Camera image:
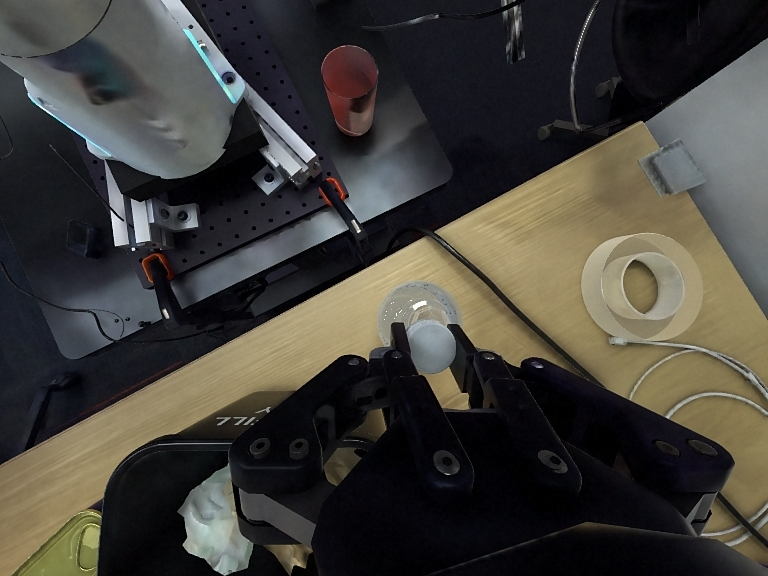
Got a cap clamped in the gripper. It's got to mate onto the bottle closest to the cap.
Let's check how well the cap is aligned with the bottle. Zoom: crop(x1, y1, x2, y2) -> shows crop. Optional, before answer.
crop(340, 250, 490, 400)
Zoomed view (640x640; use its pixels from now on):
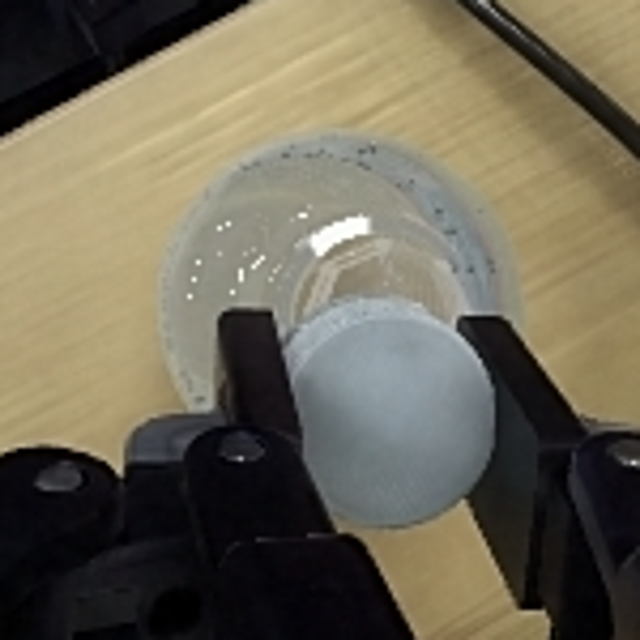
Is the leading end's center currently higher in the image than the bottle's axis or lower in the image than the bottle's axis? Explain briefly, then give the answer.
Leading end at (370, 401), bottle at (392, 322)
Gap along the axis ≈ 8.3 mm
Pushed straight on, it lands at (359, 394)
Its miss has a component of 71.1 px toward the bottom of the picture
Scale that way ≈ 7.26 px/mm
Offset = 71.1 / 7.26 = 9.8 mm
Answer: lower
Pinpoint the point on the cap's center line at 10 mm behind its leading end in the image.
(385, 416)
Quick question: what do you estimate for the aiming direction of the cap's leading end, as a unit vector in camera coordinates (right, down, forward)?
[-0.04, 0.00, 1.00]
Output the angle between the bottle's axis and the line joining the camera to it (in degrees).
12
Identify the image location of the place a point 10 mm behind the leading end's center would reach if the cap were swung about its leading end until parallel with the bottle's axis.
(385, 411)
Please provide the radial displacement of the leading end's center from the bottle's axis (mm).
10.9
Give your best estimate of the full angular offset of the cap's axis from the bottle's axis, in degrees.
4
